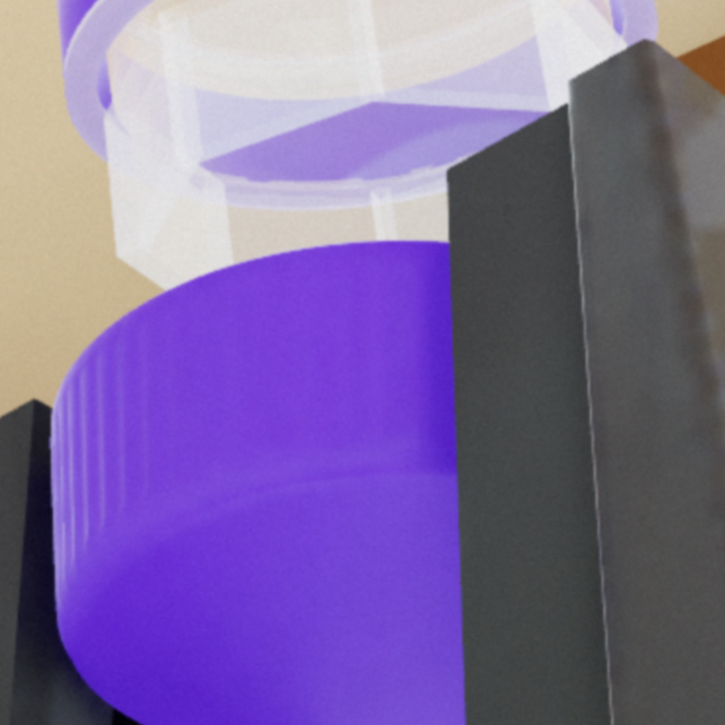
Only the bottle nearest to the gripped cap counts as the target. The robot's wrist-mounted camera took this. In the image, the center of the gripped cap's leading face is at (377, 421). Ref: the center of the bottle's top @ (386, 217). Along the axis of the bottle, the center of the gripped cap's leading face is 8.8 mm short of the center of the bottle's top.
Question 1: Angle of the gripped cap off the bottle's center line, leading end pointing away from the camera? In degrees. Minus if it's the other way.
8
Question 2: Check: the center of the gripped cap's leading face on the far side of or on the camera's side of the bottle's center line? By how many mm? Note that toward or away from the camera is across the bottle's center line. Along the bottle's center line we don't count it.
4.9 mm to the far side
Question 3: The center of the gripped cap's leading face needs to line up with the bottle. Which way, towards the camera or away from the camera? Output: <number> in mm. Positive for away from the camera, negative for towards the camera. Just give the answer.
-4.9
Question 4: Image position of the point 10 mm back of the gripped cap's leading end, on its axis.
(386, 598)
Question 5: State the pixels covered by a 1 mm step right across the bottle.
19.7
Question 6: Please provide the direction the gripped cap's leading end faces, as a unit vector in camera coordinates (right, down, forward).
[-0.07, -0.77, 0.63]
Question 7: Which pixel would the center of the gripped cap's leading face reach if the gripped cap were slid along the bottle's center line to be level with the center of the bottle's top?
(355, 265)
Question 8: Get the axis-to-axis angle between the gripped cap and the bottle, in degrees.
9
